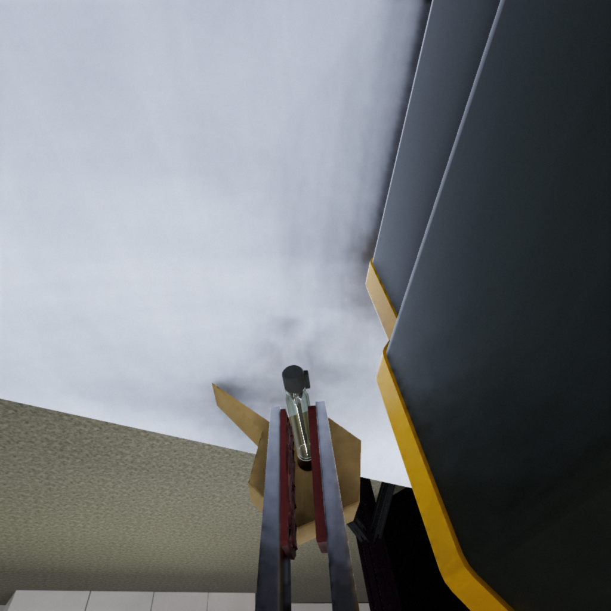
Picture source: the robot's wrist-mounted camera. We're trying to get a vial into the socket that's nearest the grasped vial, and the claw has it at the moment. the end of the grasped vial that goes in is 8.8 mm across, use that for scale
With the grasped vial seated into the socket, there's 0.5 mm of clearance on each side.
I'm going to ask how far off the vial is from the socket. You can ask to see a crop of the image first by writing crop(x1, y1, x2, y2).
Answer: crop(250, 400, 350, 500)
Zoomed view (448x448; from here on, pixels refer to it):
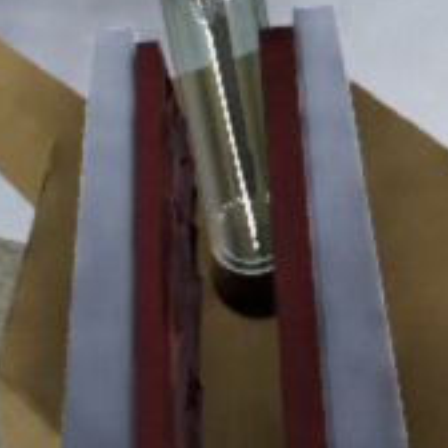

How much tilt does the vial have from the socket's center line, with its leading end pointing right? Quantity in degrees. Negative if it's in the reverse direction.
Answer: 9

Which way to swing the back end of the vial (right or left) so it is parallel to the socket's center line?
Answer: right

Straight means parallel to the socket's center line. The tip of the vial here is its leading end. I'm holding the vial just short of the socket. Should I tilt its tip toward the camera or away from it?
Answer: Away from the camera.

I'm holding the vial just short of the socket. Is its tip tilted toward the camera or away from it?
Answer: Toward the camera.

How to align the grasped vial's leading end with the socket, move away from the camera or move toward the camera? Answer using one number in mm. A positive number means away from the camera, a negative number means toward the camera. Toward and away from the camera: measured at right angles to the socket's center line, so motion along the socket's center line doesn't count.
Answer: 0.5

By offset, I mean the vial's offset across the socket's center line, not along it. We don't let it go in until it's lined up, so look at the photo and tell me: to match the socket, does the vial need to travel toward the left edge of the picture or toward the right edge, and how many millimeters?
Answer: Toward the right edge, 0.6 mm

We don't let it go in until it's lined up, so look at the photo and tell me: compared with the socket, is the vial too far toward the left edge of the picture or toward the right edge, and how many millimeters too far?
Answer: Toward the left edge, 0.6 mm
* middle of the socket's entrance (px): (258, 269)
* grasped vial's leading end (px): (254, 235)
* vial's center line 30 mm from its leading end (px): (216, 24)
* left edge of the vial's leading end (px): (209, 235)
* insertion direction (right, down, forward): [-0.03, 0.77, 0.64]
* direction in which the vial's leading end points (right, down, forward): [0.11, 0.84, 0.53]
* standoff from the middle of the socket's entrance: 7.9 mm
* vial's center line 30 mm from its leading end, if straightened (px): (267, 61)
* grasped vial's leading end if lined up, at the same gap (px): (261, 230)
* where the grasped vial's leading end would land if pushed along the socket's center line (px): (251, 273)
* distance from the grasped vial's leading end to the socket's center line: 0.8 mm
